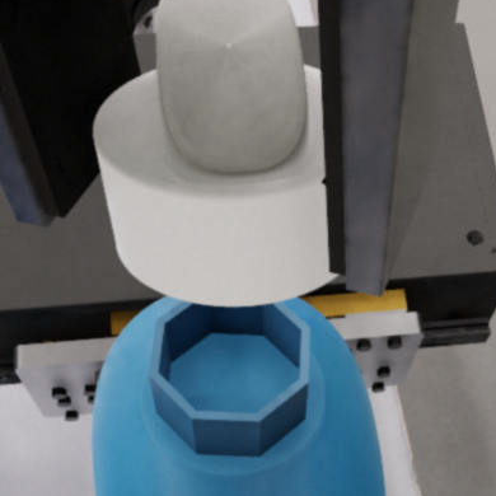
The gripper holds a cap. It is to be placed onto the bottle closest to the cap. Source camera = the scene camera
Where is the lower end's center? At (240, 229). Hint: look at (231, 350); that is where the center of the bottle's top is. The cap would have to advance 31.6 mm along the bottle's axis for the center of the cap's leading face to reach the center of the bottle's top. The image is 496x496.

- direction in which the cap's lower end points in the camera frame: [-0.01, 0.73, 0.69]
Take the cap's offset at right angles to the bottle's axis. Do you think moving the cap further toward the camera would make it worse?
Yes
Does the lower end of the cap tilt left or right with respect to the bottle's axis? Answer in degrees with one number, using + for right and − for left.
1
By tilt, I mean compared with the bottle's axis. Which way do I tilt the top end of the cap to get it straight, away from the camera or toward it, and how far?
Toward the camera, 17 degrees
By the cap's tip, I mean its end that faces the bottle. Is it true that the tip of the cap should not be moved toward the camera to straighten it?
Yes
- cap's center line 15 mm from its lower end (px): (233, 122)
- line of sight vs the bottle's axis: 32°
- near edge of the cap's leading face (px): (243, 306)
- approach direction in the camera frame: [-0.06, 0.50, 0.86]
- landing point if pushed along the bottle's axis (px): (244, 357)
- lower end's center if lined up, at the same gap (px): (223, 221)
